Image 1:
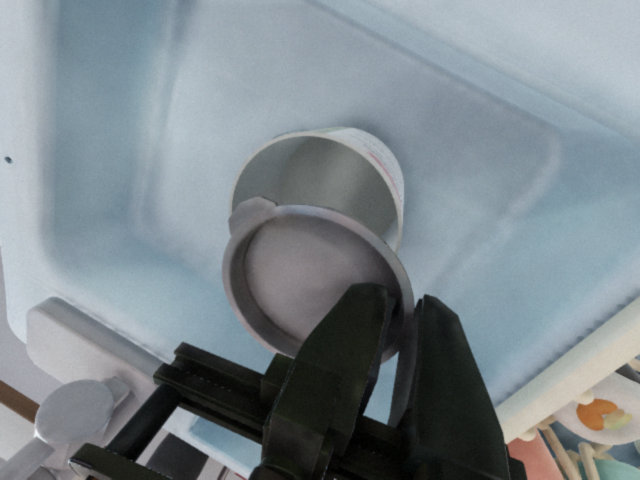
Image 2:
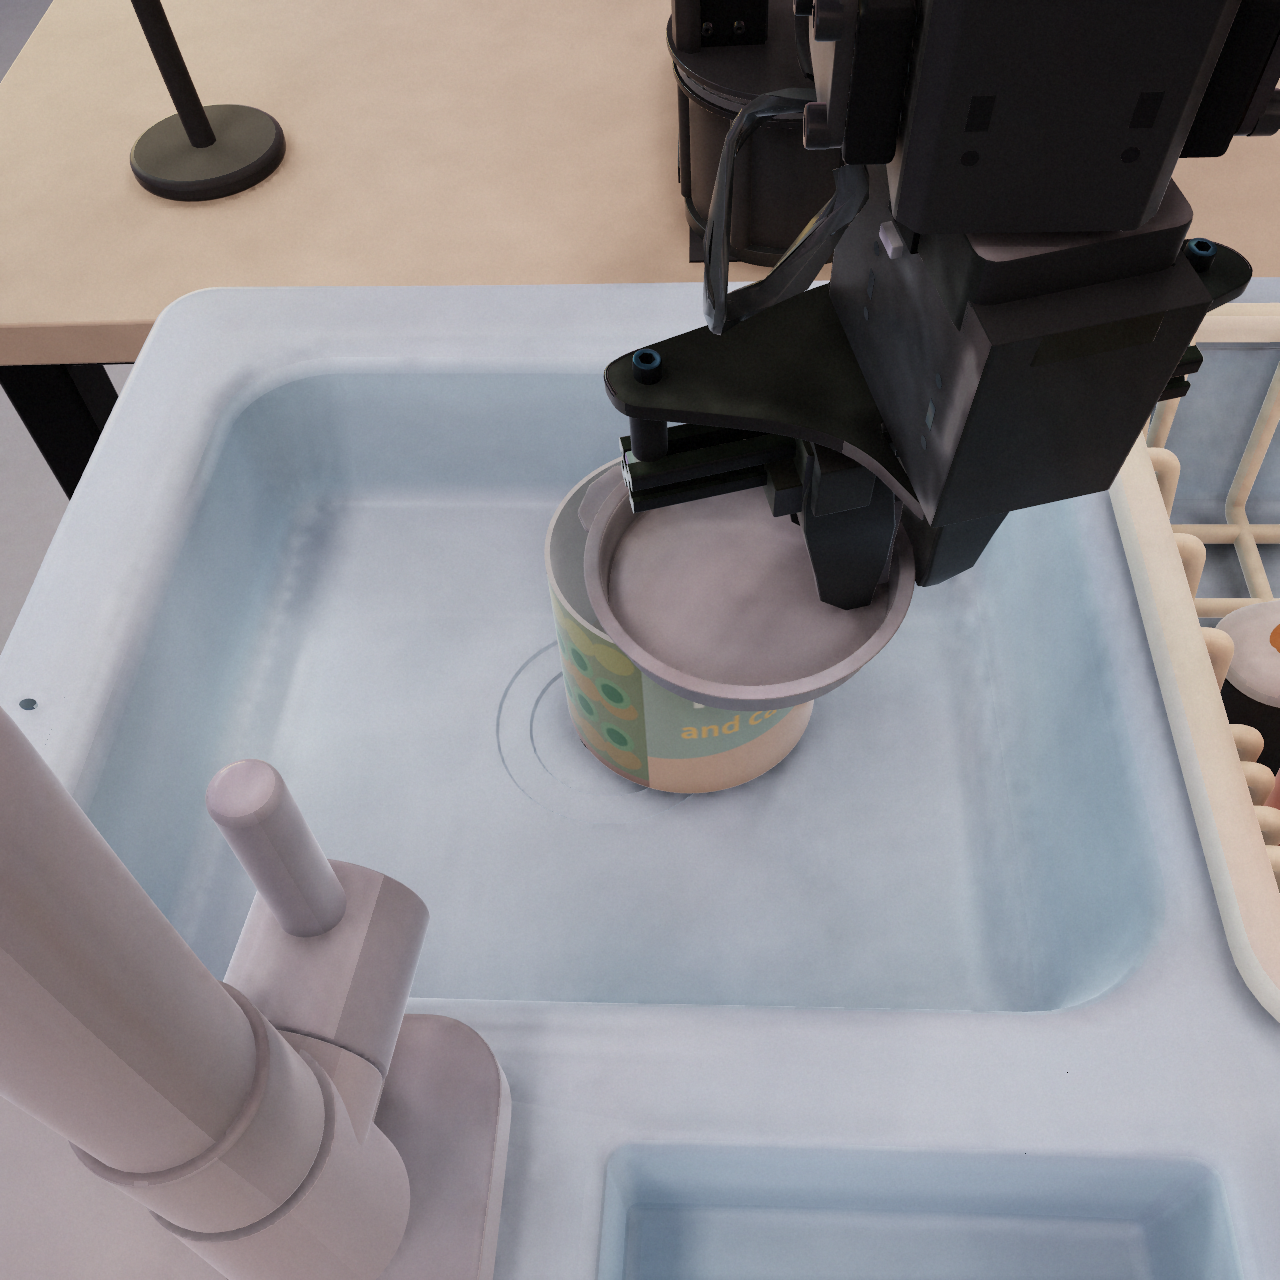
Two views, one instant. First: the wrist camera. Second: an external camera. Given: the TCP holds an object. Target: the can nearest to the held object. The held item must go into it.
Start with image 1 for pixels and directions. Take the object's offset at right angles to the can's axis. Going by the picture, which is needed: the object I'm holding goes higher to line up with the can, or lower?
higher
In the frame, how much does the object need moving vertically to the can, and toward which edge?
20 mm, toward the top edge
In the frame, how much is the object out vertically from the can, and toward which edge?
20 mm, toward the bottom edge
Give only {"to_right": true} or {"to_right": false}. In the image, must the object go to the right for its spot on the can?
{"to_right": false}
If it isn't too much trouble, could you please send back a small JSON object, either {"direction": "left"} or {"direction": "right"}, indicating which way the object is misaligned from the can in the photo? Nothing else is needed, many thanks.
{"direction": "right"}
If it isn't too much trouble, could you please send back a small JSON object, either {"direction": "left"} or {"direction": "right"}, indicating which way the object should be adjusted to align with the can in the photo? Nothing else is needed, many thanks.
{"direction": "left"}
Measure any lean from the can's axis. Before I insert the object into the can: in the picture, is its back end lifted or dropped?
Dropped
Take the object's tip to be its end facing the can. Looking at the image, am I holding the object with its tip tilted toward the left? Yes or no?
No
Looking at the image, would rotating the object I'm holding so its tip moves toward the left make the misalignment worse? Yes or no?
No
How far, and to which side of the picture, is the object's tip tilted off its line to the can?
2° to the right
